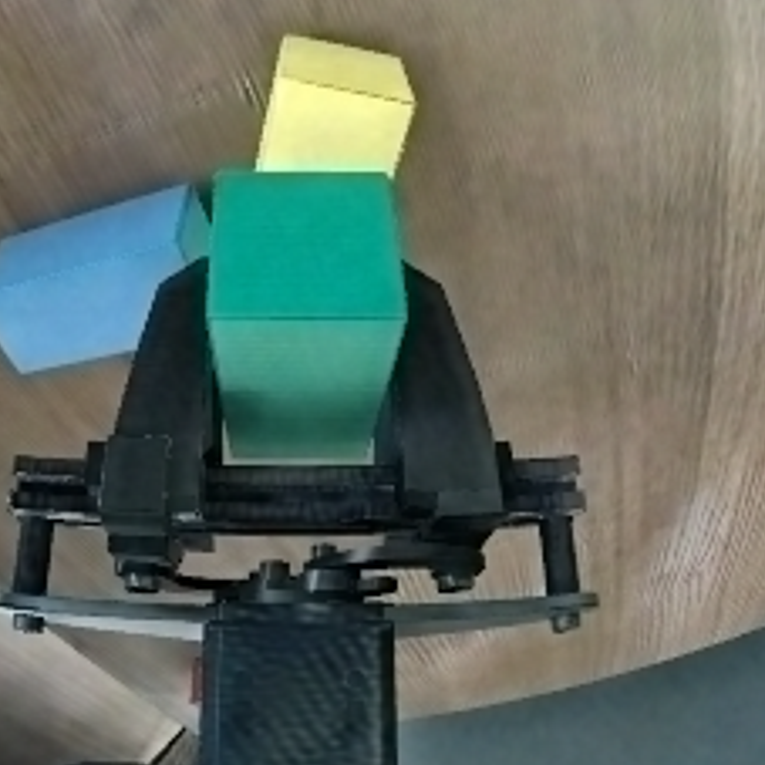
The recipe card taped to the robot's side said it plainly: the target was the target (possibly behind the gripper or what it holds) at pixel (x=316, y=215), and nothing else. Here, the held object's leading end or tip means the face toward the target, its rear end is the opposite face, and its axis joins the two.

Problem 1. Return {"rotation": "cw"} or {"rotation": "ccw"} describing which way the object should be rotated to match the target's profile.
{"rotation": "cw"}

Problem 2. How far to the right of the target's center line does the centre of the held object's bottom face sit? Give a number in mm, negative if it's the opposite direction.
-3.7

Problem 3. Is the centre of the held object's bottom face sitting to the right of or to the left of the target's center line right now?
Left

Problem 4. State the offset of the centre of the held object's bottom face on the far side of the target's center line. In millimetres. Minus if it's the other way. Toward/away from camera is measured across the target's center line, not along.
1.9

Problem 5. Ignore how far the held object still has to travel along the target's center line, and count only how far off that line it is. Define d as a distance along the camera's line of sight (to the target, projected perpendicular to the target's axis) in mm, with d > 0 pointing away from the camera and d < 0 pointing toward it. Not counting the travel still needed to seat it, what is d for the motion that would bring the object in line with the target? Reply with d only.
-1.9

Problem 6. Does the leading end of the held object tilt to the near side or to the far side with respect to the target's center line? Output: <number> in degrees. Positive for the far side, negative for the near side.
-19

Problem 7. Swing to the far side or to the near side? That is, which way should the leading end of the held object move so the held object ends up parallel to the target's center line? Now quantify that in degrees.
19° to the far side

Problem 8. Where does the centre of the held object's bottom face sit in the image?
(300, 272)

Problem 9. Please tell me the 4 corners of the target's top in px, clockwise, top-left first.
(278, 73), (419, 102), (345, 329), (229, 310)

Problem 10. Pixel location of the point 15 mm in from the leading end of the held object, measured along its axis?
(300, 338)

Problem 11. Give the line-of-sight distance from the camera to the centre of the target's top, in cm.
15.5 cm

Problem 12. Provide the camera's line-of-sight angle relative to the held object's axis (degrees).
55

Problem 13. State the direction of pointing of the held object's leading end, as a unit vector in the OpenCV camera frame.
[0.02, -0.82, 0.57]

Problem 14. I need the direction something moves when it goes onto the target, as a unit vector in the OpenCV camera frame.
[0.03, -0.60, 0.80]

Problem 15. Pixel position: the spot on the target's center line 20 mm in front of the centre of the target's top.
(319, 270)

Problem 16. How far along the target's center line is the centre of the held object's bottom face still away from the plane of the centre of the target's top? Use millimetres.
17.9 mm

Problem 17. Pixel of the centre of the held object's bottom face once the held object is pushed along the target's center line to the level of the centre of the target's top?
(299, 223)
